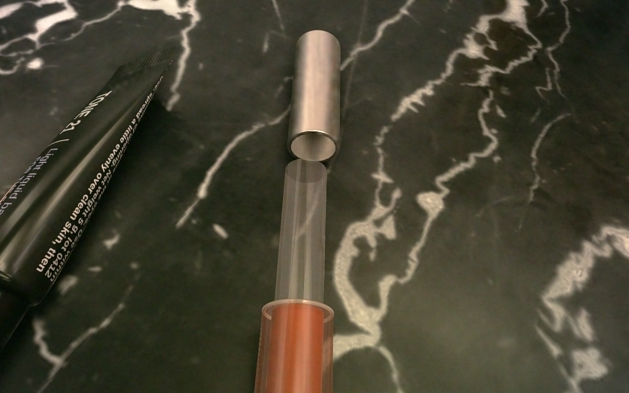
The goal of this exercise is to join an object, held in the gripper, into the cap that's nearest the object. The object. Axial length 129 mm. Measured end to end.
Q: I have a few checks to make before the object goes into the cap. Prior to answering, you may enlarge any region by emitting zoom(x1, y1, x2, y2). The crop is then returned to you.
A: zoom(190, 50, 430, 290)
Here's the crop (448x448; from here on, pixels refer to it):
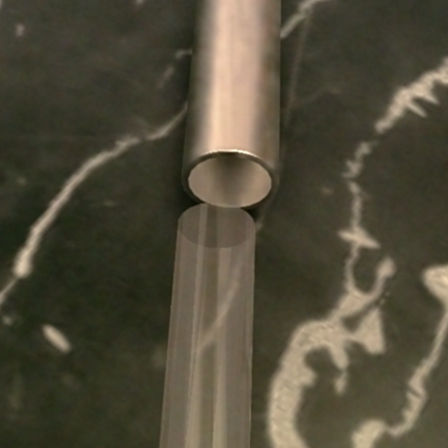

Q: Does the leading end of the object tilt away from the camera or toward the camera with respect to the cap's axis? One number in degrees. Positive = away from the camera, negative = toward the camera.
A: 1

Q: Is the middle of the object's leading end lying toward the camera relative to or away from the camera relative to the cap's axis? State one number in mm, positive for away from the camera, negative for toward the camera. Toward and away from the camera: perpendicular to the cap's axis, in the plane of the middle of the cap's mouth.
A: -2.0

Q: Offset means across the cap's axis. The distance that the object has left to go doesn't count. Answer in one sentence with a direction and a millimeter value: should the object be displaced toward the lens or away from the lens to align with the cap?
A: It should be displaced 2.0 mm away from the lens.

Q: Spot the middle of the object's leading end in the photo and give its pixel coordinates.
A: (216, 226)

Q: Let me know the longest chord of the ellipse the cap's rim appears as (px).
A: 83 px

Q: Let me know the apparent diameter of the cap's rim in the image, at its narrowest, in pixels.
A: 51 px

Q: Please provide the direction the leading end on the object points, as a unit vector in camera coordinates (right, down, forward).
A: [0.04, -0.84, 0.54]

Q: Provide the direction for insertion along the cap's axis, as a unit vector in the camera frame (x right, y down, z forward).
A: [0.04, -0.85, 0.53]

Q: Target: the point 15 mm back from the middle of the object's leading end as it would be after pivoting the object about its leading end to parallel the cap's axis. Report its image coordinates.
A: (211, 322)

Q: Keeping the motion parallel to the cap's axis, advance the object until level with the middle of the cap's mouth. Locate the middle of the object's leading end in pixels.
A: (219, 173)

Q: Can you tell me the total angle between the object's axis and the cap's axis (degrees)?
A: 1 deg
